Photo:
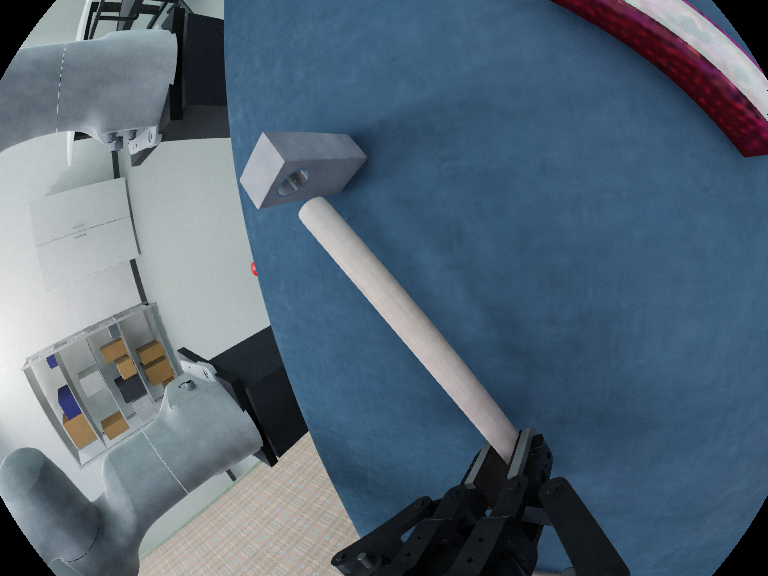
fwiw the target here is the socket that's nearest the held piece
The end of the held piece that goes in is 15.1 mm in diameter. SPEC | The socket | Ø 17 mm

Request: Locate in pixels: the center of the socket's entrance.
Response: (293, 182)

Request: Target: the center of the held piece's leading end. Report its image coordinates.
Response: (309, 205)

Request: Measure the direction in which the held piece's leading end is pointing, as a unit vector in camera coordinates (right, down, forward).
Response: [-0.64, -0.77, -0.02]

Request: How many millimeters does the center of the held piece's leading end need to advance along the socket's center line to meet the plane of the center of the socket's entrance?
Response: 16 mm

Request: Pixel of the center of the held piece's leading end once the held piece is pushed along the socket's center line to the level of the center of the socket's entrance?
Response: (292, 181)

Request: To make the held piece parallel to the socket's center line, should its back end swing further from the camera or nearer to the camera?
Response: Nearer

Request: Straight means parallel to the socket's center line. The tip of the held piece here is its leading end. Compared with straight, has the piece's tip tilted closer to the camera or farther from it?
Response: Closer to the camera.

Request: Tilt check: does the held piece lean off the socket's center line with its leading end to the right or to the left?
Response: Left
